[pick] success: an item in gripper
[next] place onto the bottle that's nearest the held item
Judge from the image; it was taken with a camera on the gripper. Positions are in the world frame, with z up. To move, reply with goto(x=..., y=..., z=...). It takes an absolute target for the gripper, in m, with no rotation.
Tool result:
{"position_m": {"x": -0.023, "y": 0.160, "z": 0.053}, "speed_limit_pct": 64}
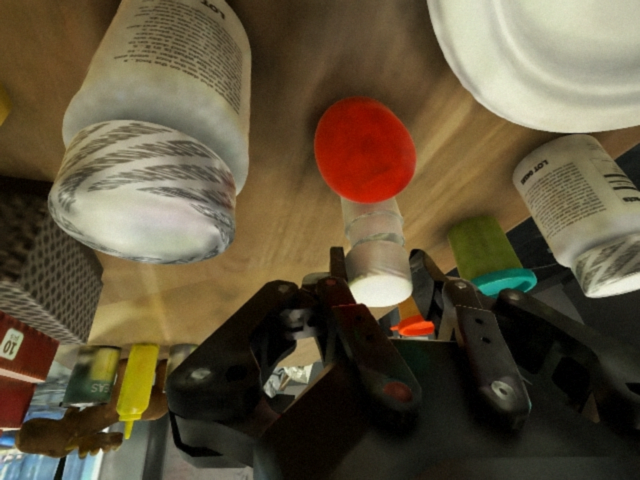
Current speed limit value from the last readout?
64%
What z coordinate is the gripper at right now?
0.053 m
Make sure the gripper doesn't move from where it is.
goto(x=-0.023, y=0.160, z=0.053)
